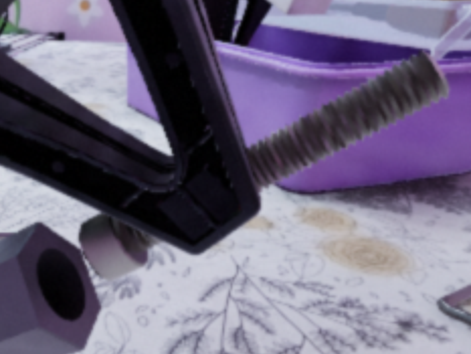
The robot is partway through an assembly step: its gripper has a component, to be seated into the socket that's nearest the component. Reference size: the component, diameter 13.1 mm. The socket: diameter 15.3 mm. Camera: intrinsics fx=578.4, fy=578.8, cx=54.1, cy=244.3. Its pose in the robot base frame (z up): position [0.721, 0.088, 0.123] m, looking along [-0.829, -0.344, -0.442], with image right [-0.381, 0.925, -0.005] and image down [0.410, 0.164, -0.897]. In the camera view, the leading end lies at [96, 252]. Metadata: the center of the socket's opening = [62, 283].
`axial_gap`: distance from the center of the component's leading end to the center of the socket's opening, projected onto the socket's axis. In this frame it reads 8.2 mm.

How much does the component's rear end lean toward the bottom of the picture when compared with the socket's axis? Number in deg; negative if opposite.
-4
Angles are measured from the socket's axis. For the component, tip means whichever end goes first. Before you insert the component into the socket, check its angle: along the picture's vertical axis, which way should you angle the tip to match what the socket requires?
Up
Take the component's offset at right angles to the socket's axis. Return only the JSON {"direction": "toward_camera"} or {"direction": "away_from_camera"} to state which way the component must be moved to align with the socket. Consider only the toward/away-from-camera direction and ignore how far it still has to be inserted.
{"direction": "toward_camera"}
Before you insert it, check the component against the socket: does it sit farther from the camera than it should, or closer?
Farther
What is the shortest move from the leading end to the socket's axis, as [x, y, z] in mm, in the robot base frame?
[4.3, 1.1, -1.6]
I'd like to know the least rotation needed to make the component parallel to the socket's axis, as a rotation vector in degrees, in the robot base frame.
[-3, 3, -4]
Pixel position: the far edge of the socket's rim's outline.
[80, 275]
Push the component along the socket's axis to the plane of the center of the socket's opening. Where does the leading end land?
[64, 266]
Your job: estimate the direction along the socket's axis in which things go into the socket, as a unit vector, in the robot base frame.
[0.00, -0.83, -0.55]
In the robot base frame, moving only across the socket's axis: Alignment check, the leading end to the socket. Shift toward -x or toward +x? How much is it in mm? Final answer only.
+x, 4.3 mm
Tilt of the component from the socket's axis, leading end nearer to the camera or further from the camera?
Nearer
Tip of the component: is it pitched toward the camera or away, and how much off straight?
Toward, 4°
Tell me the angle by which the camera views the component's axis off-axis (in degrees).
65°
